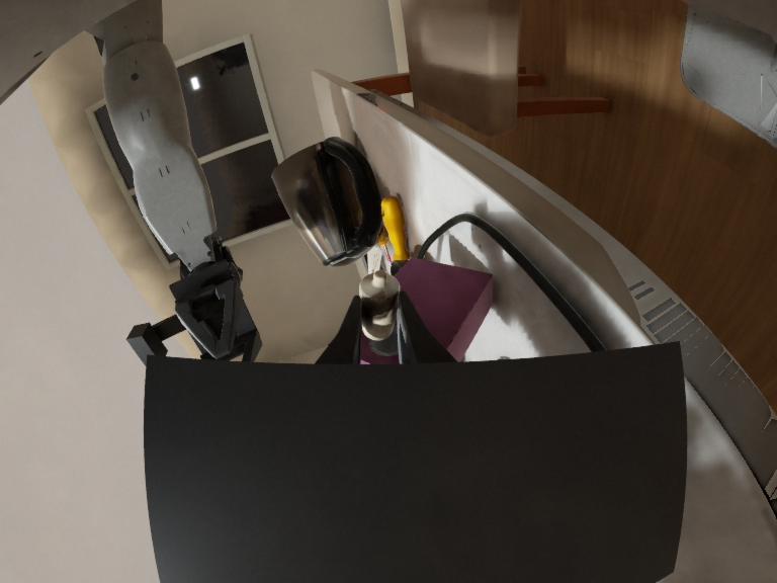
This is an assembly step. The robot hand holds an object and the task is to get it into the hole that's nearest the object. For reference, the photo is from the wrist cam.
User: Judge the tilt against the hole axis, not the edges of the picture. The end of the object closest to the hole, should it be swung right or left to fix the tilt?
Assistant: It should be swung right.
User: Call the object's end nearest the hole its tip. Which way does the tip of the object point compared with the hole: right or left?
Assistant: Left
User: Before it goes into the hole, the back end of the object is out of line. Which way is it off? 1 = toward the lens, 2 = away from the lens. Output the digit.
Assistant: 1
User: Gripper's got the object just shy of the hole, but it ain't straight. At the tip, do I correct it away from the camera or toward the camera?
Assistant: Toward
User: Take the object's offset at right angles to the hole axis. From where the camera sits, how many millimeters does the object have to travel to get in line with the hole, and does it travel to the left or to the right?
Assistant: 5.2 mm, to the right
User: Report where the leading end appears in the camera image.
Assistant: (377, 329)
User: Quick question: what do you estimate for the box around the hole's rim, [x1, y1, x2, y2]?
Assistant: [372, 327, 408, 352]
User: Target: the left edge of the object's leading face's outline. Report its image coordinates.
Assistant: (362, 331)
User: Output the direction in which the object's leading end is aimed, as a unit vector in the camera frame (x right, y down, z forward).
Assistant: [-0.06, 0.70, 0.71]
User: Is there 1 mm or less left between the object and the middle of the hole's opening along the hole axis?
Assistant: No
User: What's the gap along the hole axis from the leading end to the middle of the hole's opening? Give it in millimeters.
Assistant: 8.9 mm
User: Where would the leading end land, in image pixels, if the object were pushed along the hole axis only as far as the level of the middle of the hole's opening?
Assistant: (380, 341)
